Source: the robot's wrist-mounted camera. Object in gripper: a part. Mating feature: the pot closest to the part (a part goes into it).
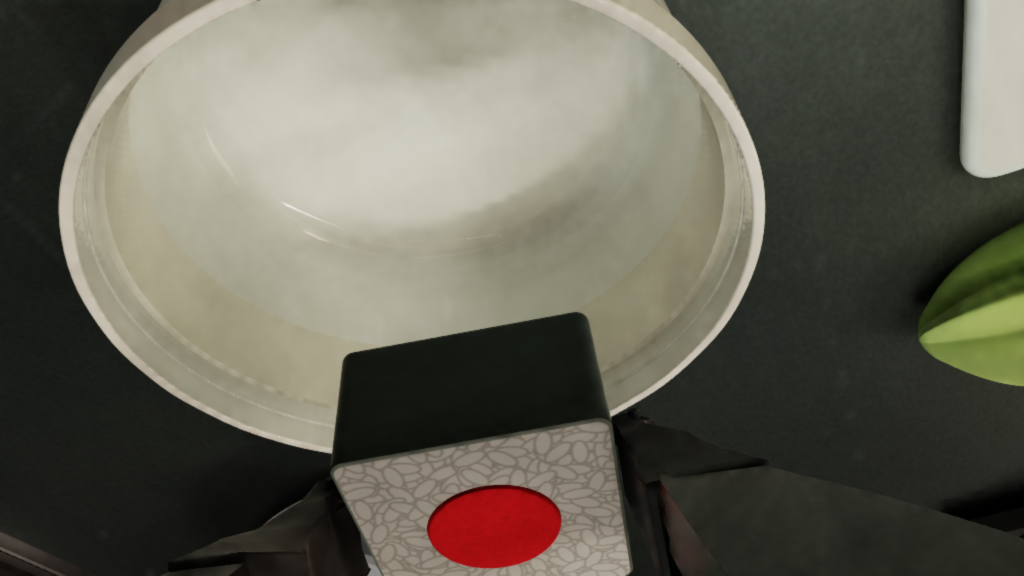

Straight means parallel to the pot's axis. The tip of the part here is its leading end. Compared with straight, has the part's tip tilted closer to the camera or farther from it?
Farther from the camera.
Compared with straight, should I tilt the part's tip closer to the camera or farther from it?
Closer to the camera.
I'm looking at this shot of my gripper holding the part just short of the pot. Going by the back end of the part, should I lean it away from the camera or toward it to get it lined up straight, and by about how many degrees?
Away from the camera, 8°
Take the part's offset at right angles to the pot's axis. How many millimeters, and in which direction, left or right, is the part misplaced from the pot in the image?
8.4 mm, right
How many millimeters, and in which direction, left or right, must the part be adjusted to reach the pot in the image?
8.4 mm, left
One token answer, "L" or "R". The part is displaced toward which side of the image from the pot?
R
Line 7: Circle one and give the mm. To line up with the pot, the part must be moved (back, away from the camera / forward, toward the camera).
Forward, toward the camera, 6.1 mm
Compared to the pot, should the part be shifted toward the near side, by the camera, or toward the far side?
Toward the near side, 6.1 mm.
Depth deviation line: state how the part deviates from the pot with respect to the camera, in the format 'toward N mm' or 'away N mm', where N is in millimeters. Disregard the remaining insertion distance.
away 6.1 mm
